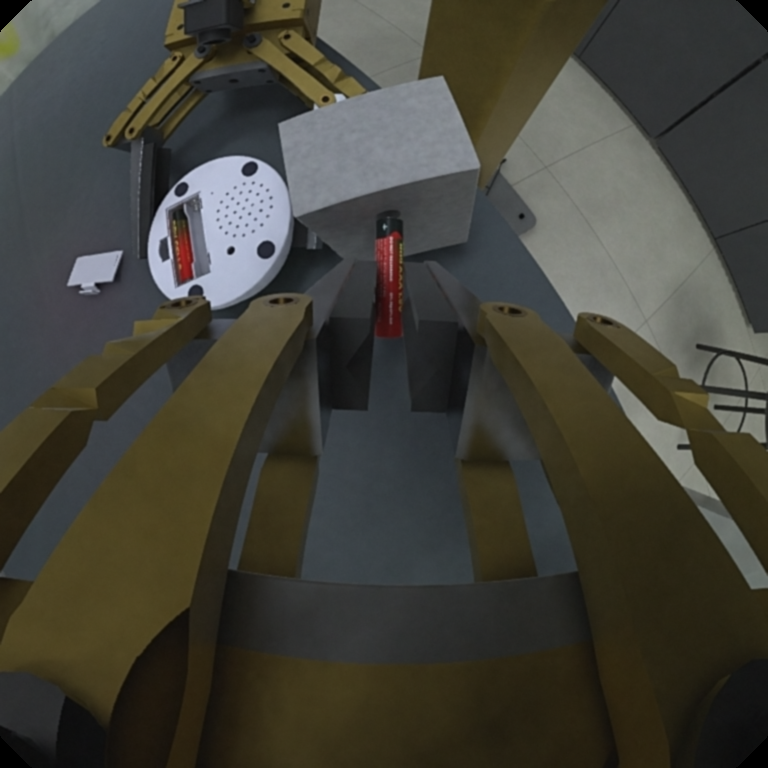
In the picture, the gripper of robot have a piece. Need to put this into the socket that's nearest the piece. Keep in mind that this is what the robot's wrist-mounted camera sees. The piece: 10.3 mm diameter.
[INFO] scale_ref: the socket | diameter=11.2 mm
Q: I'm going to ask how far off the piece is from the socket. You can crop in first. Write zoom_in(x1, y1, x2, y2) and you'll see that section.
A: zoom_in(320, 100, 490, 270)
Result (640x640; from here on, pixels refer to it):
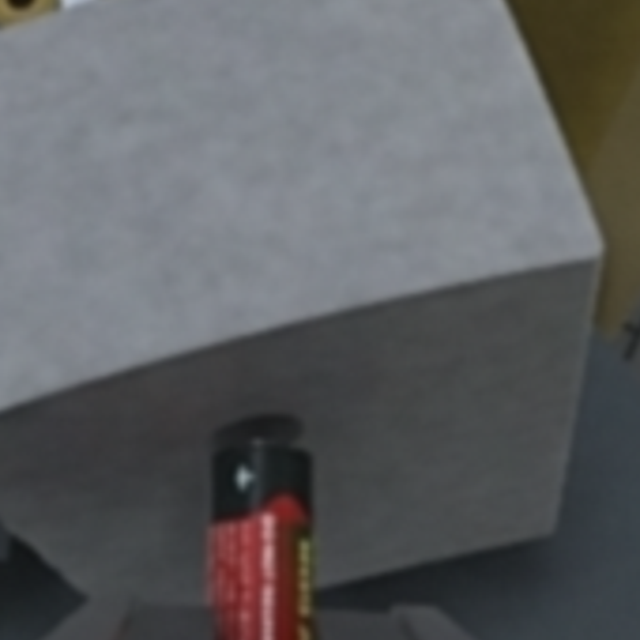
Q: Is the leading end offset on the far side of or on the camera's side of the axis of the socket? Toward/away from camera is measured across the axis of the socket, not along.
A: camera's side
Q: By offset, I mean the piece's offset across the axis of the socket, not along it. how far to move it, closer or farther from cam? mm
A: farther, 8.1 mm
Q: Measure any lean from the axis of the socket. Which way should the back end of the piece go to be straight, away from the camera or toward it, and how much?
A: Toward the camera, 9 degrees.
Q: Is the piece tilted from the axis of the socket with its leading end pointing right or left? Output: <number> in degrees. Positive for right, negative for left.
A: 14
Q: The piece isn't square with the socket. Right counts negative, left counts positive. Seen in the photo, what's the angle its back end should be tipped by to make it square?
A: -14°
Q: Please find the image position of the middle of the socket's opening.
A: (253, 438)
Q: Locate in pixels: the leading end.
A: (261, 444)
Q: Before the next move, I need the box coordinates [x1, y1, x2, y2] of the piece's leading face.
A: [209, 432, 314, 455]
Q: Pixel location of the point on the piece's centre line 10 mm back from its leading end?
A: (261, 542)
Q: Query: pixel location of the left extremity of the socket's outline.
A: (200, 451)
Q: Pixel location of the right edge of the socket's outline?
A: (305, 425)
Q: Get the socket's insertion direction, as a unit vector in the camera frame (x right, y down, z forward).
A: [-0.22, -0.97, -0.05]
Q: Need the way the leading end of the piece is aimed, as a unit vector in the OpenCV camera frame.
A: [0.01, -0.97, -0.23]
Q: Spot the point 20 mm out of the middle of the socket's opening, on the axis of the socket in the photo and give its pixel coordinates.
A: (297, 613)
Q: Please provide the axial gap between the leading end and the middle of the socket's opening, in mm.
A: 4.3
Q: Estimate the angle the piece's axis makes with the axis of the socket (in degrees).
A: 17
